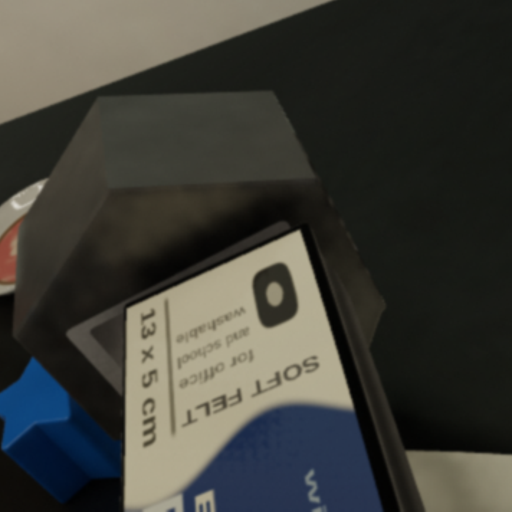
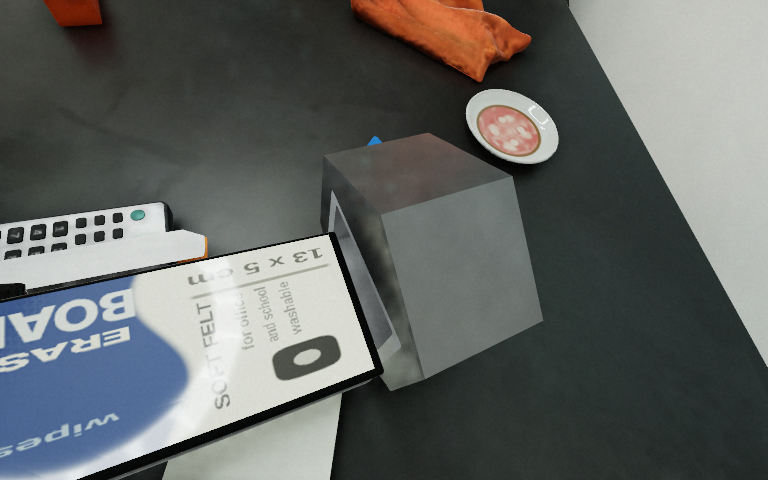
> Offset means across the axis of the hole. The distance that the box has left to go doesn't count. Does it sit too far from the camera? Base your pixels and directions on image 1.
No.

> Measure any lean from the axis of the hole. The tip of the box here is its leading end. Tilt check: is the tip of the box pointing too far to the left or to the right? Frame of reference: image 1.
right

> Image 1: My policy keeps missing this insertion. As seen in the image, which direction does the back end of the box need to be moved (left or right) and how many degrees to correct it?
Right, 4 degrees

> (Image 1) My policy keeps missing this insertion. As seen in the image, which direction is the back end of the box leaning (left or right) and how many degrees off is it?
Left, 4 degrees

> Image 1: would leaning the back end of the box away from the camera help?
yes

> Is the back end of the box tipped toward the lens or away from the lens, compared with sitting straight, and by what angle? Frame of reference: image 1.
Toward the lens, 3°

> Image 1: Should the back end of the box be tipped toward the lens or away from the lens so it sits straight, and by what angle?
Away from the lens, 3°

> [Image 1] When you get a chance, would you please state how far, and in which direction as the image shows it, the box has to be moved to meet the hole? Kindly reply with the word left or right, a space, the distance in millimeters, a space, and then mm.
left 9.4 mm

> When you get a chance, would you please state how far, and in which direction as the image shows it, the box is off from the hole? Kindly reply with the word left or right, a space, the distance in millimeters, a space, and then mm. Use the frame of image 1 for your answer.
right 9.4 mm
